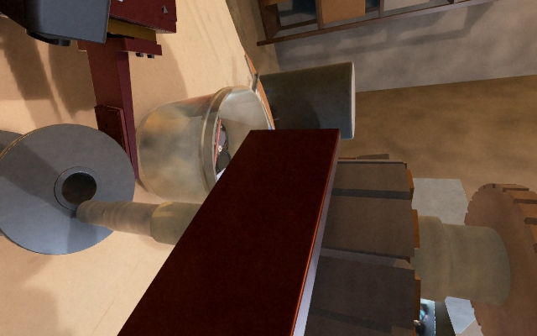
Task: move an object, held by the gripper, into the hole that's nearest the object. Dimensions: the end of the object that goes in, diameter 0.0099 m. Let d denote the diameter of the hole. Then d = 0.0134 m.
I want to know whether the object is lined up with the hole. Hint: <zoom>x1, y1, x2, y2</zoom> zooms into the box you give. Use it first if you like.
<zoom>50, 150, 170, 270</zoom>
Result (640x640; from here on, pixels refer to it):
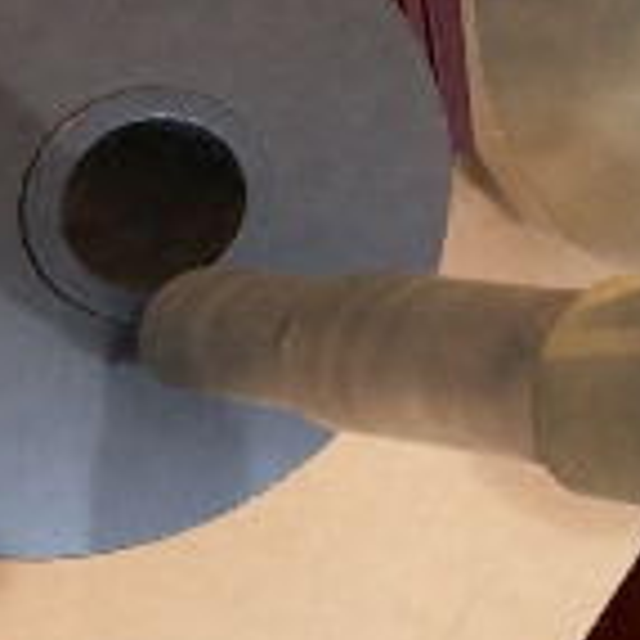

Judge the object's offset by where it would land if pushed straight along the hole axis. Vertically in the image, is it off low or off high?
Low

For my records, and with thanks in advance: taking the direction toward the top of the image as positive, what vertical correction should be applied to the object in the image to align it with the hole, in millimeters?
+9.6 mm

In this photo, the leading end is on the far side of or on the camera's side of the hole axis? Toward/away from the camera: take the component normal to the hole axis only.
Far side

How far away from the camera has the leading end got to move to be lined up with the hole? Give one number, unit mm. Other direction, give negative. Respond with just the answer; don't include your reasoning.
-3.4

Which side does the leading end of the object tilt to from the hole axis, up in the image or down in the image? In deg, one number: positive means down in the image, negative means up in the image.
0

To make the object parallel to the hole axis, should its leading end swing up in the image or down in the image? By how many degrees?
0 deg

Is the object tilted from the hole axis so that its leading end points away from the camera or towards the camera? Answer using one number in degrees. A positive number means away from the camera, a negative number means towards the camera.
1

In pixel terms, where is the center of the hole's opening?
(159, 203)

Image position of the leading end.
(198, 327)

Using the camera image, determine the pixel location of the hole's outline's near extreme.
(64, 190)

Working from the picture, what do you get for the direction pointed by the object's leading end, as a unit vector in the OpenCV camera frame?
[-0.92, -0.02, 0.38]

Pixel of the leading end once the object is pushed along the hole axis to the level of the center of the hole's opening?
(175, 324)

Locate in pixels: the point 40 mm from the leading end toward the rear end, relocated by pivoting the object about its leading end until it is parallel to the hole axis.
(571, 371)
